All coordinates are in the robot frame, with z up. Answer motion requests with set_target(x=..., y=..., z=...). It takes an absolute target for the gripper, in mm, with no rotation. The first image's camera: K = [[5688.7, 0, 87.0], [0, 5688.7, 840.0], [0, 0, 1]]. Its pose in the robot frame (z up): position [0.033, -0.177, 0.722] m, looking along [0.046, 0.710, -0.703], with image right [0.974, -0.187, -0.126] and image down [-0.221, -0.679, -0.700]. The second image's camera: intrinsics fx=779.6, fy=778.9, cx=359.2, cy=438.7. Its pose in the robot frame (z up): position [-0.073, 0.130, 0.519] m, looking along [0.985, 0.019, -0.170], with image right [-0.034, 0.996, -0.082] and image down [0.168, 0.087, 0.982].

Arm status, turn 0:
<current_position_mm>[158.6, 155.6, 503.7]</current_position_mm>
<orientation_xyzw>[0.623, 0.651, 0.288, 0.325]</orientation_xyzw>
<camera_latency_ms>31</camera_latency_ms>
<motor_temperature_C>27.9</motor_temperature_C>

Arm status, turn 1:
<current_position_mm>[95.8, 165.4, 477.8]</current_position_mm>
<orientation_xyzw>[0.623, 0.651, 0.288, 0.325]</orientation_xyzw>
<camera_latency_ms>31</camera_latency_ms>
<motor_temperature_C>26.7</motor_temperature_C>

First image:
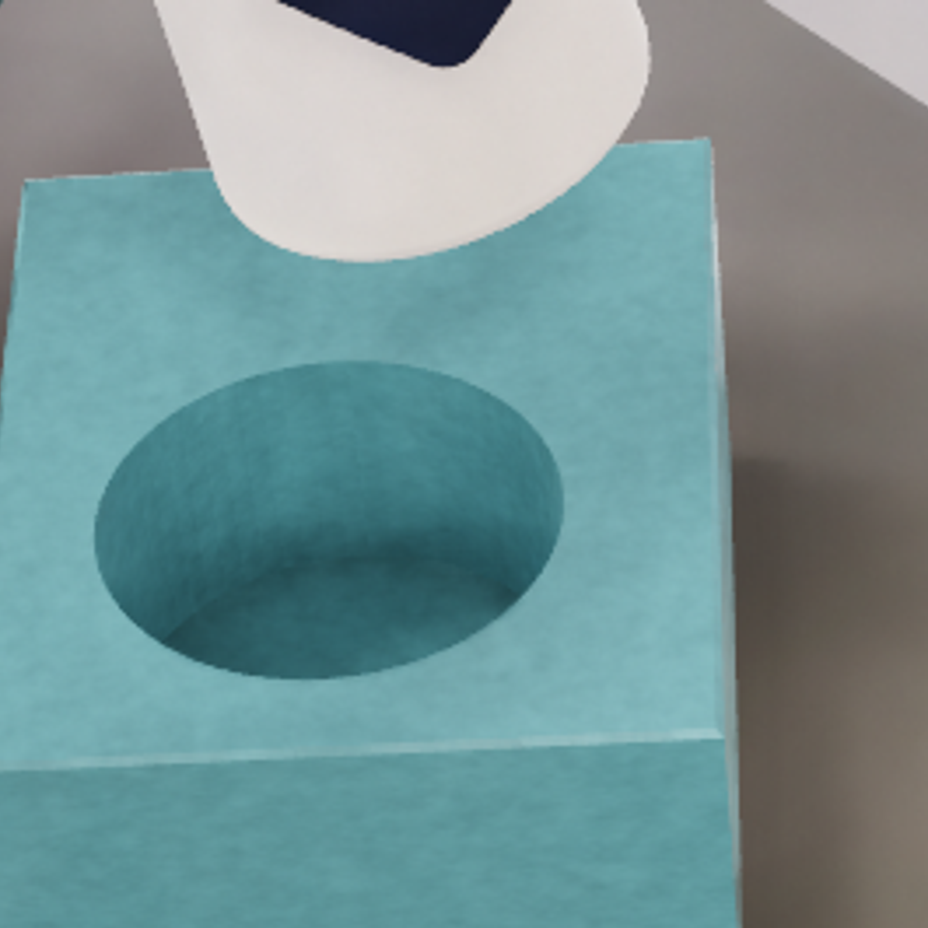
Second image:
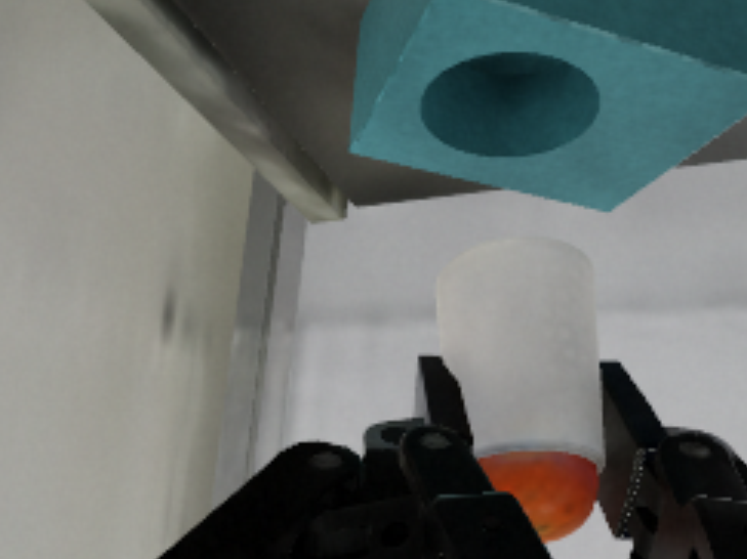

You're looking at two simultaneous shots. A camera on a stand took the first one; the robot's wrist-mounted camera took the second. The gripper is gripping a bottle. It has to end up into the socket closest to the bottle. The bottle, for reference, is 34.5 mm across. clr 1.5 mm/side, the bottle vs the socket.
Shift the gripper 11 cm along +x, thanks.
set_target(x=205.8, y=165.4, z=477.8)
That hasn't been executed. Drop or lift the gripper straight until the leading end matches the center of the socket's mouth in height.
set_target(x=95.8, y=165.4, z=445.7)
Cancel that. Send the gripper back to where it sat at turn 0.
set_target(x=158.6, y=155.6, z=503.7)
